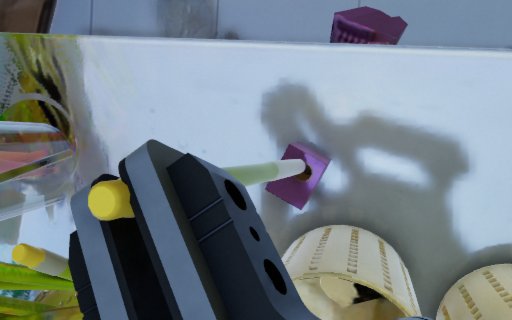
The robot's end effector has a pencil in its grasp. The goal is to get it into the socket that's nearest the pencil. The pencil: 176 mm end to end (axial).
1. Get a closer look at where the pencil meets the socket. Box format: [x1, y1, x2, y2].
[250, 130, 350, 230]
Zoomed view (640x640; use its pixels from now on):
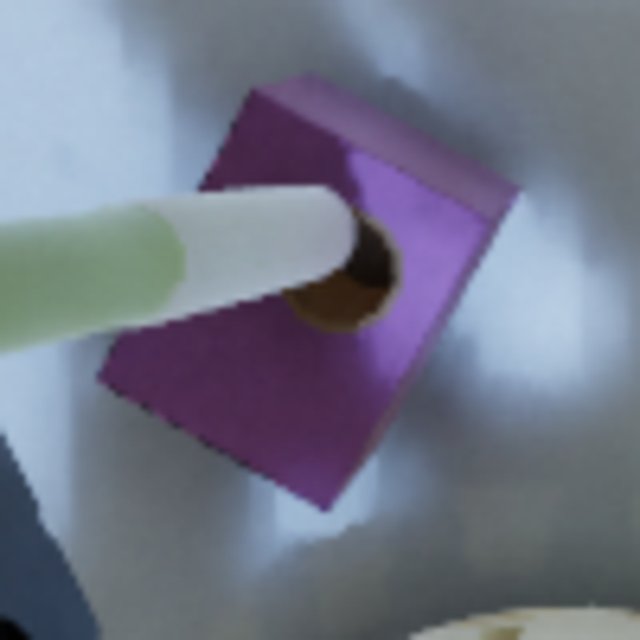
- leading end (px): (313, 231)
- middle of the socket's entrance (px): (340, 269)
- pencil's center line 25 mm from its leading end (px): (249, 242)
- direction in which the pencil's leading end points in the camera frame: [0.27, -0.02, 0.96]
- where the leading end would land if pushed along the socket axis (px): (326, 222)

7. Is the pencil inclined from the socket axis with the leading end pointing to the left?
no

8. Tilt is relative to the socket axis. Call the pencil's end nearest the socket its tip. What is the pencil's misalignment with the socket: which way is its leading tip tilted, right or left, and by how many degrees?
Right, 2.8 degrees

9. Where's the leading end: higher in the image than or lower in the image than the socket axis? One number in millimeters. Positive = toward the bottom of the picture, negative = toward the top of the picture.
-3.9

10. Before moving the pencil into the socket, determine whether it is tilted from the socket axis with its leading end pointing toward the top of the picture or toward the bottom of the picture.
down

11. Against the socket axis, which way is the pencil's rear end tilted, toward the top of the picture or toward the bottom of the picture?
up
